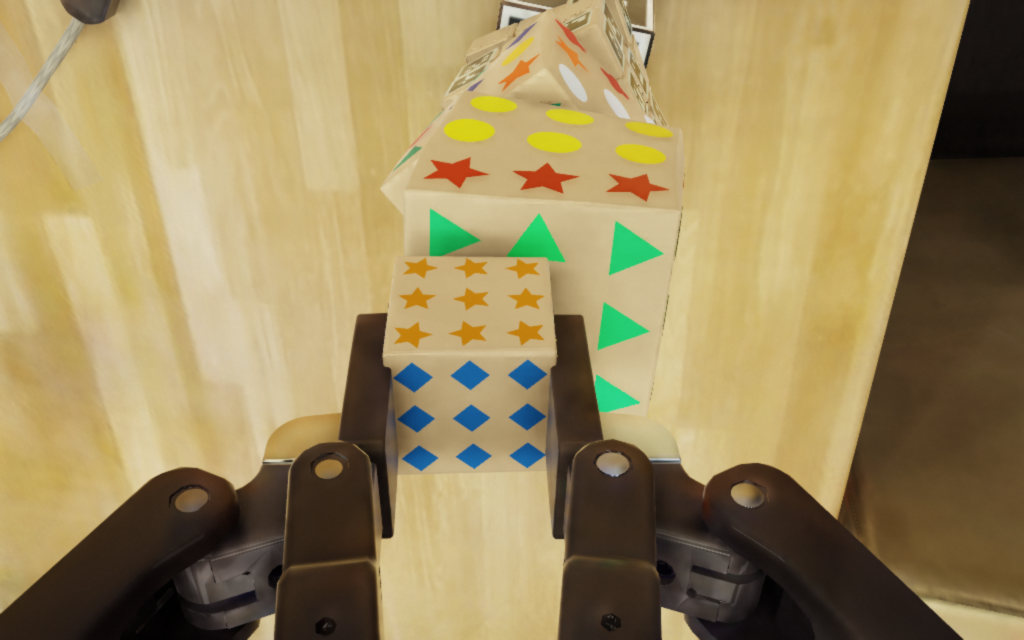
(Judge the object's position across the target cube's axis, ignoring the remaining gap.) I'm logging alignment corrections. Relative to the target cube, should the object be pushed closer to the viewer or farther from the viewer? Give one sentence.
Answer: It should be pushed farther from the viewer.
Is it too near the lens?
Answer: Yes
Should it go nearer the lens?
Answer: No
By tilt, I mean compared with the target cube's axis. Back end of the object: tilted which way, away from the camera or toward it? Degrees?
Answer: Away from the camera, 3°
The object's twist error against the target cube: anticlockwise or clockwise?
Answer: The twist error is anticlockwise.
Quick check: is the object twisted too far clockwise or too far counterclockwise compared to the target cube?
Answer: counterclockwise
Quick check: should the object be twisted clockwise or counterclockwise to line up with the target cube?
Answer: clockwise
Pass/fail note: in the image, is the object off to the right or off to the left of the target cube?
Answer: Off to the left
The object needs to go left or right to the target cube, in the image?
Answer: Right
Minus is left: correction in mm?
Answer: 12.0 mm
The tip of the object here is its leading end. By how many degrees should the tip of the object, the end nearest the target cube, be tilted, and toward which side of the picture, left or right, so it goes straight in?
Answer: 10° to the right
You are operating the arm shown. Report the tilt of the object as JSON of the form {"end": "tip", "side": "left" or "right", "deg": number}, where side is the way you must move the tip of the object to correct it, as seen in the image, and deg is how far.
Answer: {"end": "tip", "side": "right", "deg": 10}
